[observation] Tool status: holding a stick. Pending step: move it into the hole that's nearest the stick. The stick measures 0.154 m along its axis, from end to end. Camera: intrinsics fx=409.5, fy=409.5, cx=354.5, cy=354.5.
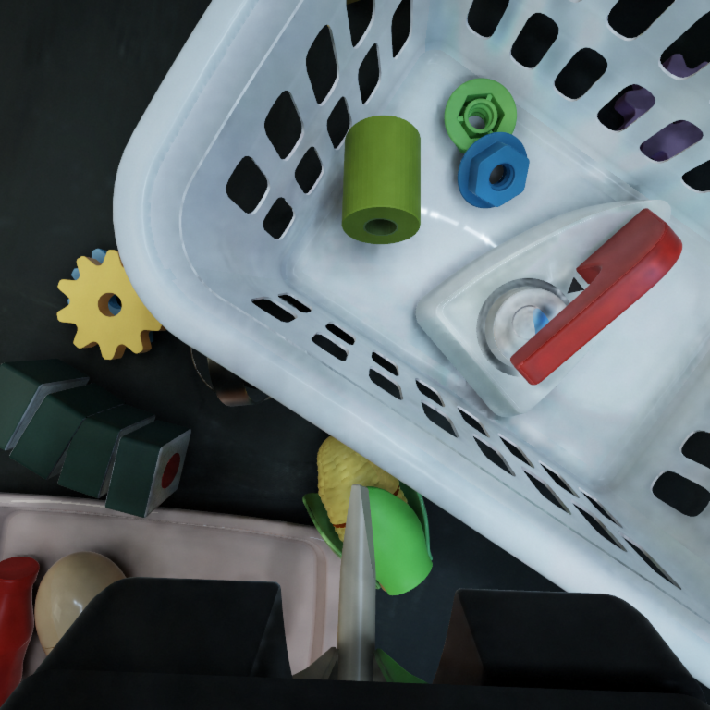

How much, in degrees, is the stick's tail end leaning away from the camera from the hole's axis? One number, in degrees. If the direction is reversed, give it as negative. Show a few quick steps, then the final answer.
Leading end at (360, 485)
50 mm back along its center line: (356, 645)
If it were straight, that would be at (356, 633)
The difference has a component of 16.1 px nearer to the camera
At about 1.5 px/mm, that's 16.1 / 1.5 = 10.7 mm
Its tail end leans asin(10.7 / 50) = 12° that way, so its leading end points further from the camera
=> -12
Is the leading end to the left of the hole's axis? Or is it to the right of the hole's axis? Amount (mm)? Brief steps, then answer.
Leading end at (360, 485), hole at (380, 227)
Gap along the axis ≈ 103.9 mm
Pushed straight in, it lands at (367, 227)
Its miss has a component of 13.5 px to the left
Scale that way ≈ 2.4 px/mm
Offset = 13.5 / 2.4 = 5.6 mm
=> 5.6 mm left
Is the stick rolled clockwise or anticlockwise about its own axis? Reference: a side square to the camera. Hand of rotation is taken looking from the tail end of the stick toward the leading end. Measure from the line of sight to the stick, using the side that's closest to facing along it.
Anticlockwise
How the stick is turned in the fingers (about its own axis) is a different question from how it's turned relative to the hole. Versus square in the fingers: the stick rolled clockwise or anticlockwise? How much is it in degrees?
15 degrees anticlockwise
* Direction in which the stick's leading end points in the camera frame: [0.03, -0.92, 0.38]
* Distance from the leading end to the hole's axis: 5.6 mm
